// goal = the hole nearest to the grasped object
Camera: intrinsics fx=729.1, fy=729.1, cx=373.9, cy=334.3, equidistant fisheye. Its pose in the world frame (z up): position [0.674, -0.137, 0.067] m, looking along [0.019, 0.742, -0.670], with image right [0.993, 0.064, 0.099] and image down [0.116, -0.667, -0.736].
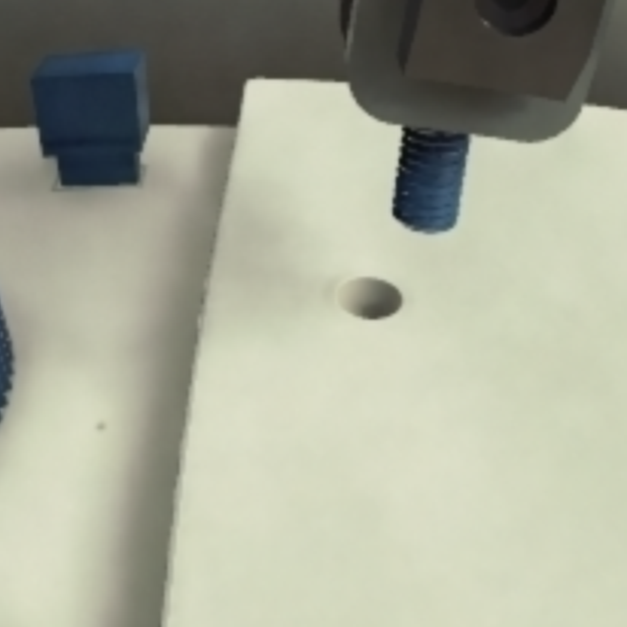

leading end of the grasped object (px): [424, 217]
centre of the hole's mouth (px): [369, 296]
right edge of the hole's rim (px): [401, 301]
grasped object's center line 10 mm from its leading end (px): [435, 142]
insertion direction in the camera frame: [-0.10, 0.74, 0.67]
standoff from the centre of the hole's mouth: 0.018 m
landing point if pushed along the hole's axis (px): [405, 328]
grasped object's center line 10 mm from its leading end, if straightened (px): [436, 142]
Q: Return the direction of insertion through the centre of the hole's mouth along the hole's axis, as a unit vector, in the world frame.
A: [0.00, 0.00, -1.00]
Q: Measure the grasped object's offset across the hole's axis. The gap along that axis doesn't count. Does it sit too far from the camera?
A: No.
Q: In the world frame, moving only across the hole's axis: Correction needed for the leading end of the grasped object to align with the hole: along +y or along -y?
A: +y
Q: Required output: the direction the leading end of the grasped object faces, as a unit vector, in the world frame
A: [0.01, -0.01, -1.00]
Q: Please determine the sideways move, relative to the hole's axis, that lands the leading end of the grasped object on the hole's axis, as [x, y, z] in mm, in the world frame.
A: [-5.3, 5.8, 0.0]
